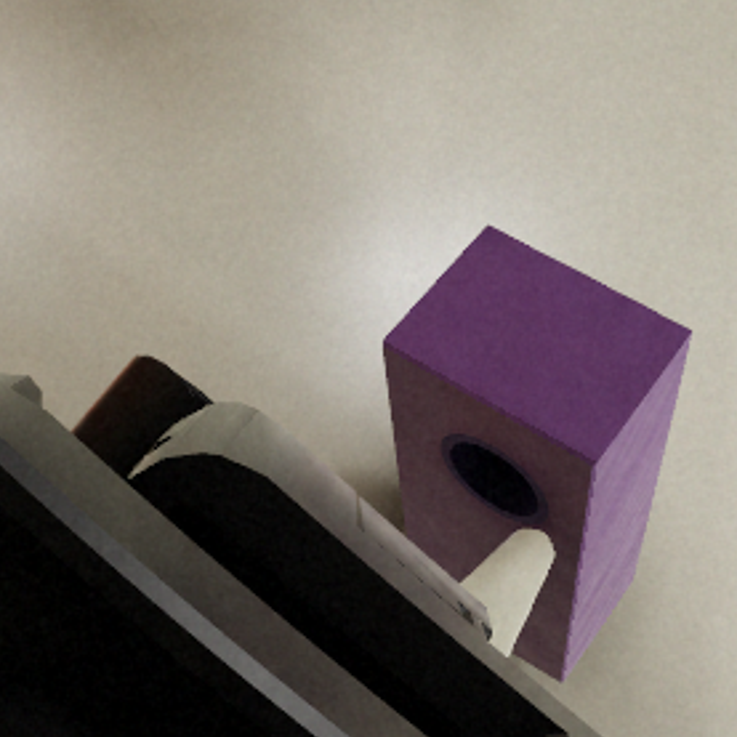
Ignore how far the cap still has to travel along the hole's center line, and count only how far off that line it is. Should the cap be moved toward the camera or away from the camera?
away from the camera
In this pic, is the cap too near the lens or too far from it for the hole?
Too near
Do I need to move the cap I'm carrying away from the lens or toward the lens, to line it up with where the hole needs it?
I need to move it away from the lens.
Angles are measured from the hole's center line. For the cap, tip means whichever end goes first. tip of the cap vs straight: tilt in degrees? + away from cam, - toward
+16°
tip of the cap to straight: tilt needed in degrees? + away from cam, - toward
-16°
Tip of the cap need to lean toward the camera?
Yes
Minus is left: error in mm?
10.0 mm
